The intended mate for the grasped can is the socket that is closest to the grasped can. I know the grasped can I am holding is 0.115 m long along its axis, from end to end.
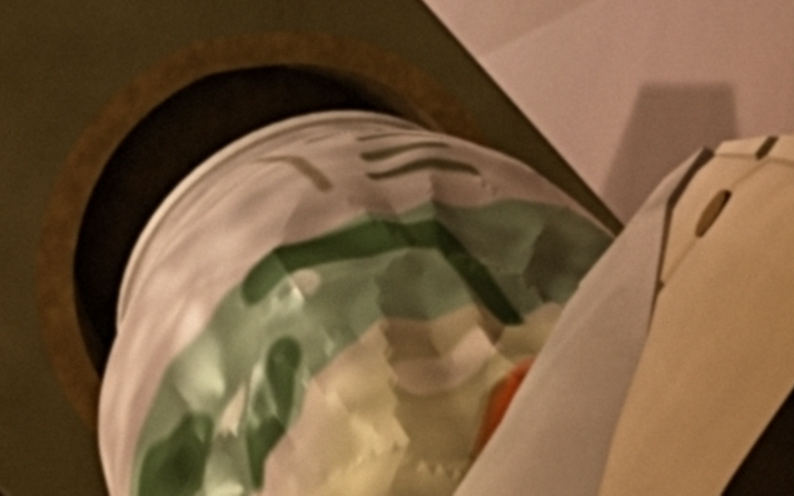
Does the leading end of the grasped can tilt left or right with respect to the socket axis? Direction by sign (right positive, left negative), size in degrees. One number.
-7
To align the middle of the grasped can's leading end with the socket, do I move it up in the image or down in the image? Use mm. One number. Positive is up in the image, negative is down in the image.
0
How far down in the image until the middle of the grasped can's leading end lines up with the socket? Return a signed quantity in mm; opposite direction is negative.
0
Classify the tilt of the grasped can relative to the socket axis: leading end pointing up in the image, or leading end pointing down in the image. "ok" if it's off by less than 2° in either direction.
Up
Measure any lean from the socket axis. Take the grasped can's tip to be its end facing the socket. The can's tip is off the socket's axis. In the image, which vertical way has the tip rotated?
Up
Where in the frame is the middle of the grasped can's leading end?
(318, 294)
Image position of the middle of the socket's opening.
(293, 269)
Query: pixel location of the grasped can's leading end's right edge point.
(491, 271)
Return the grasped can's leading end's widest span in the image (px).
402 px
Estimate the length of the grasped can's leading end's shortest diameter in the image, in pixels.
317 px
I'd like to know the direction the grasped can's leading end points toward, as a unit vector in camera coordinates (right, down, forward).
[-0.37, -0.39, 0.84]
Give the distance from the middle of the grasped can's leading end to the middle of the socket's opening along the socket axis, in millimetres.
19 mm
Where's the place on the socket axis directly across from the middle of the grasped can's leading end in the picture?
(321, 294)
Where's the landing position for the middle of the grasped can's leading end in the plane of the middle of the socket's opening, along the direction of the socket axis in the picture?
(290, 269)
